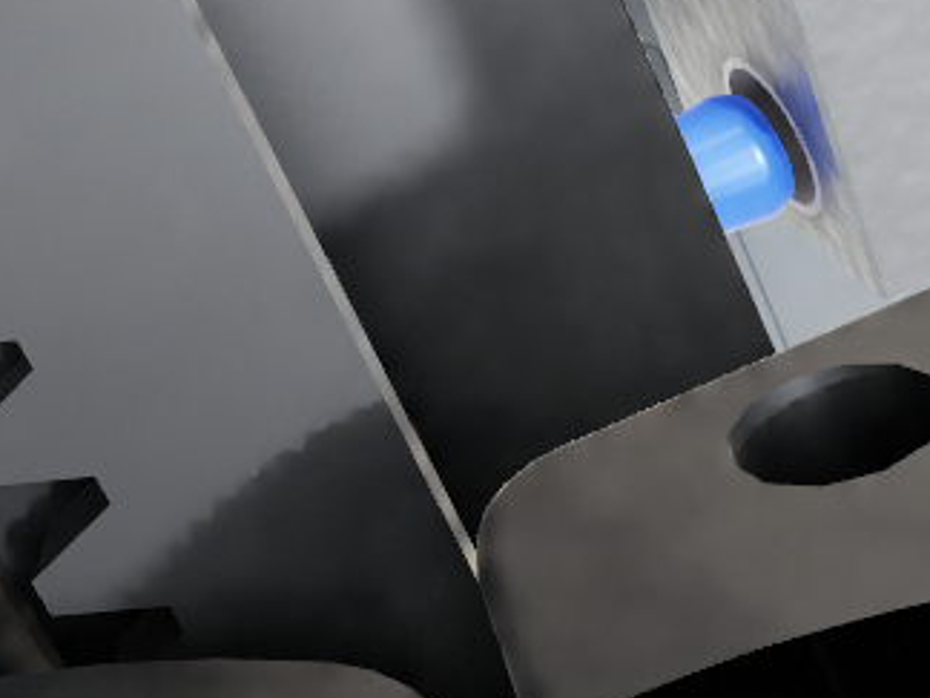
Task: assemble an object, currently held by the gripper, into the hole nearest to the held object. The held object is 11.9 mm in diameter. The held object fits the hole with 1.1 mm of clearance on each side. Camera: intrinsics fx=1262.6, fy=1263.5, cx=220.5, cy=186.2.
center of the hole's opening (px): (770, 136)
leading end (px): (766, 144)
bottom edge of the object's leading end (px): (797, 201)
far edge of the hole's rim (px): (751, 146)
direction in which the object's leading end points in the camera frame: [0.89, -0.44, -0.13]
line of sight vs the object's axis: 75 degrees
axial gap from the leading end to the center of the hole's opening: 2 mm
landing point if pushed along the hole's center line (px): (782, 137)

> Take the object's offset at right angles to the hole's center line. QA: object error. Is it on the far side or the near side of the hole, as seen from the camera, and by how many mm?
Near side, 3 mm

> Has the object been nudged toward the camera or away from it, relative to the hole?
Toward it

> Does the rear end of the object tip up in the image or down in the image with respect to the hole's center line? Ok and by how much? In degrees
up, 1 degree
